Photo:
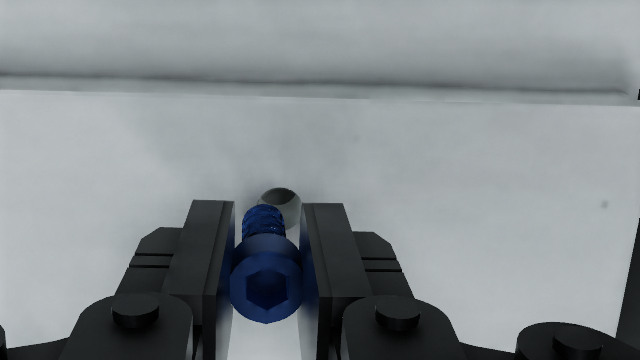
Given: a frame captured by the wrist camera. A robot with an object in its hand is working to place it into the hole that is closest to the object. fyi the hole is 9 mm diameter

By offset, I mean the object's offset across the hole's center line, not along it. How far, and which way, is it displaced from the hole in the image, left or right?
3.4 mm left
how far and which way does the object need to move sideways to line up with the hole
3.4 mm right
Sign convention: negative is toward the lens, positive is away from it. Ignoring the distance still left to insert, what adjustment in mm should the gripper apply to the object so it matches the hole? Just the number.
-1.5
